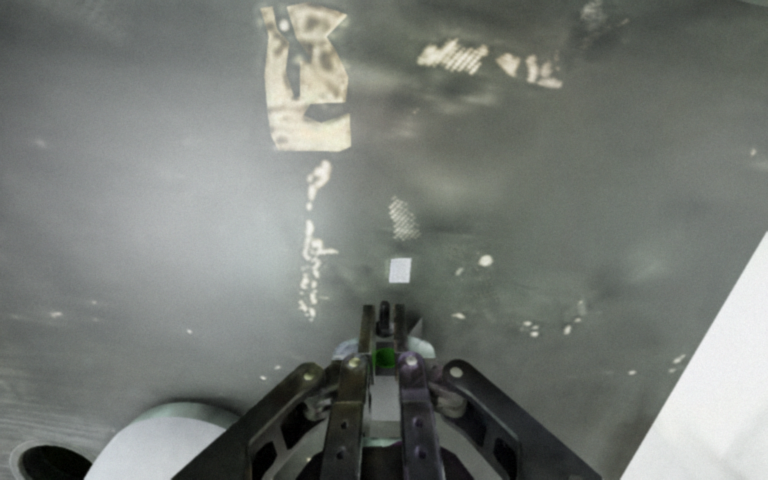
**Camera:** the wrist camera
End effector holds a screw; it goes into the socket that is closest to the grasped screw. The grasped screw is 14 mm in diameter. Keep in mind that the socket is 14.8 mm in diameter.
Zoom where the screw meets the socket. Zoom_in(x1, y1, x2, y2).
zoom_in(340, 280, 460, 400)
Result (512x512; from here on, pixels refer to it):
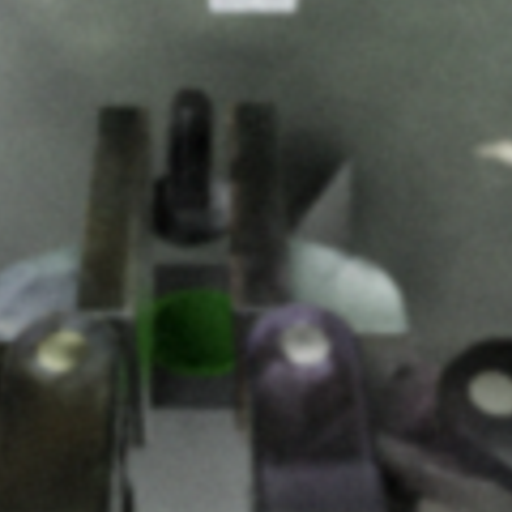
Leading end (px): x=187, y=229
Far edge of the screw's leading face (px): x=187, y=202
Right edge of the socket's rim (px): x=251, y=330
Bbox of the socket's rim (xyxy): [147, 295, 251, 368]
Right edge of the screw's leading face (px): x=228, y=229
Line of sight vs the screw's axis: 50°
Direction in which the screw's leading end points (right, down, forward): [-0.02, 0.93, 0.37]
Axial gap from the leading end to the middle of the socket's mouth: 15.4 mm
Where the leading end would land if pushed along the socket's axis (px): x=188, y=320
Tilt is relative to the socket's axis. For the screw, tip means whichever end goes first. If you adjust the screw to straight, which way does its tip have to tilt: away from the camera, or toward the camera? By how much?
Toward the camera, 4 degrees
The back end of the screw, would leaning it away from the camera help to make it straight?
Yes
